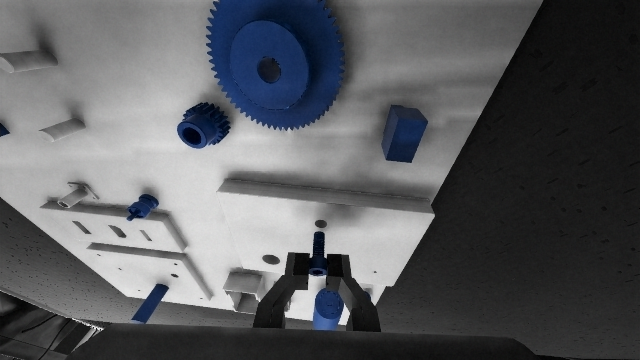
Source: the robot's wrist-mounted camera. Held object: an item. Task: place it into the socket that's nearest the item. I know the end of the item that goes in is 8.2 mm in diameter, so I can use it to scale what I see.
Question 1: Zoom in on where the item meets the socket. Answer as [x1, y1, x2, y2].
[260, 200, 360, 300]
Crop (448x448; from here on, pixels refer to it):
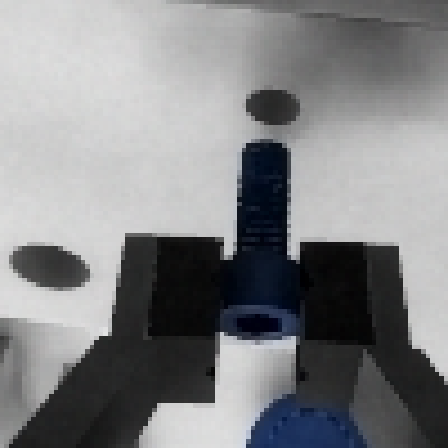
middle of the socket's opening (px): (273, 107)
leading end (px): (265, 152)
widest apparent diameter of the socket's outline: 54 px
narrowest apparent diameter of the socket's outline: 35 px
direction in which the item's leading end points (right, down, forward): [0.03, -0.68, 0.74]
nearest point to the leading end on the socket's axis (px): (270, 126)
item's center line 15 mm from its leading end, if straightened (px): (256, 232)
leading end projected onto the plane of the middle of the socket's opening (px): (268, 133)
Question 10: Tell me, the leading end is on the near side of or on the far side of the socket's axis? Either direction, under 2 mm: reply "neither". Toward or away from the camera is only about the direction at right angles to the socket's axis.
far side
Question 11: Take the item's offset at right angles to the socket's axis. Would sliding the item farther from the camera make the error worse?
Yes
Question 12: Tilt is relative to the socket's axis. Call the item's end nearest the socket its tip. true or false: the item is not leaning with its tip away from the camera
true
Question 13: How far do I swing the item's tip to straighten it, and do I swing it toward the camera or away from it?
4°, away from the camera
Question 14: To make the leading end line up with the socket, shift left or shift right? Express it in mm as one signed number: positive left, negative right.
-0.3
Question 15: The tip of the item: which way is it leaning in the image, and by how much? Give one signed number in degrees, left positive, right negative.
4°
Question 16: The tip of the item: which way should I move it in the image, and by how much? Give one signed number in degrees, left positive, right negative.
-4°
